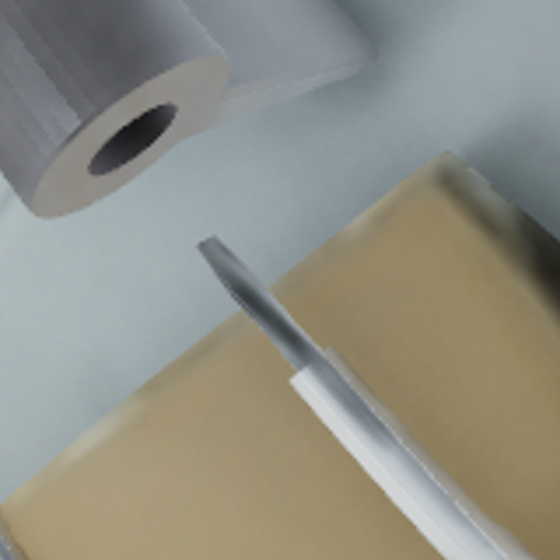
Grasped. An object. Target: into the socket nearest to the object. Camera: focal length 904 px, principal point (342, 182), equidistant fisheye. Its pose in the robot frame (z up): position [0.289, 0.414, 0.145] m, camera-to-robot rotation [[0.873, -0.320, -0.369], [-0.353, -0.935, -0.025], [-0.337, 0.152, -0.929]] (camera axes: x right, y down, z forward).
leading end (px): (205, 240)
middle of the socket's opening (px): (133, 140)
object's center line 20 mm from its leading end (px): (330, 385)
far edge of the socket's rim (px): (142, 152)
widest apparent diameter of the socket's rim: 112 px
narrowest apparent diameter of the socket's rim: 32 px
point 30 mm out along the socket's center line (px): (308, 359)
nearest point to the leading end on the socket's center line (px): (209, 237)
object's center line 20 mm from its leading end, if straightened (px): (326, 388)
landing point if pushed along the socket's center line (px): (129, 143)
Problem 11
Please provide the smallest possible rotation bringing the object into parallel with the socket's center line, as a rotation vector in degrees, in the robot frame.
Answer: [-1, 0, -1]
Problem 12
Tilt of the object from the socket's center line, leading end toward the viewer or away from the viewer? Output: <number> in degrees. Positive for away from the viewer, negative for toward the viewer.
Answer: -1
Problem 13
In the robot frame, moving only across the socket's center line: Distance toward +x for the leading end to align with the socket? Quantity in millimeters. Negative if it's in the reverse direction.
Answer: 0
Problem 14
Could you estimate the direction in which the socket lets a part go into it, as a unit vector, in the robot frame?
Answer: [-0.35, 0.94, 0.00]
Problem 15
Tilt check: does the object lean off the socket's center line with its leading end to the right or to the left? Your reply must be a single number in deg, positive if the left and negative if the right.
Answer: 1
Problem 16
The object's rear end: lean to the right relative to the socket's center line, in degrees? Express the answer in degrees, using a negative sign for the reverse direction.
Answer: 1
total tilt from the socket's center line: 2°
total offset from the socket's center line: 1 mm
